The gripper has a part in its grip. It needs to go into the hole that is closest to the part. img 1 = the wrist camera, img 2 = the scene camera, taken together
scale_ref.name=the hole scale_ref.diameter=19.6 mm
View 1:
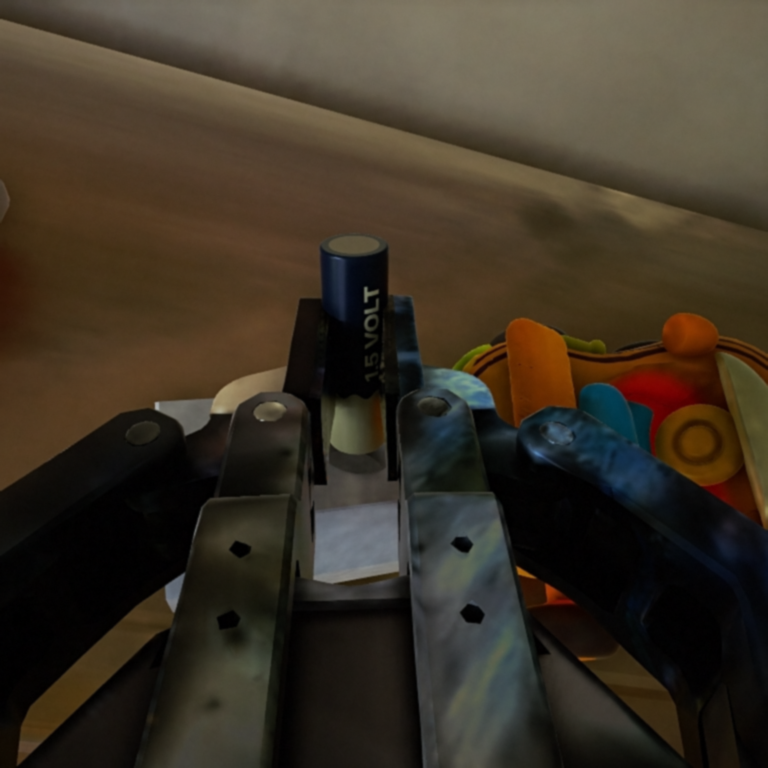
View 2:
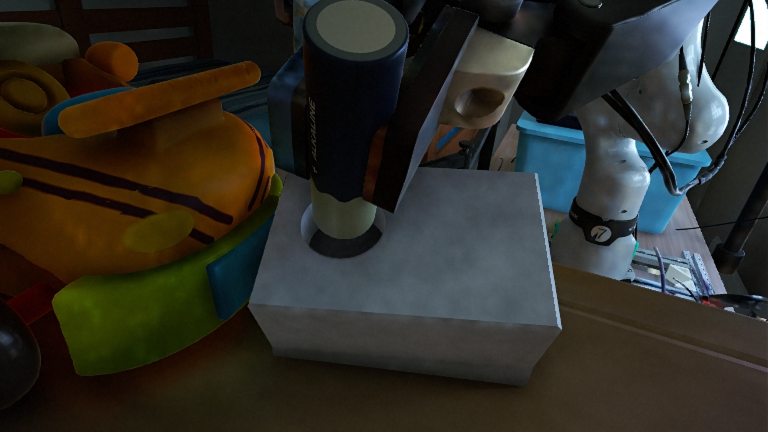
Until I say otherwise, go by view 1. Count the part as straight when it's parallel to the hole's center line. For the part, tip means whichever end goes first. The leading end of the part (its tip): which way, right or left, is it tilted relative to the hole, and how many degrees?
Right, 10.2°

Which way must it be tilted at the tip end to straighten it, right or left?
left

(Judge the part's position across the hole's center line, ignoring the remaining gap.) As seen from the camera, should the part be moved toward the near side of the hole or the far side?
far

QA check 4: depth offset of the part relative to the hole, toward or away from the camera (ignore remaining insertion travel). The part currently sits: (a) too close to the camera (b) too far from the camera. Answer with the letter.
a

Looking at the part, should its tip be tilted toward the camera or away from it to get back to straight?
away
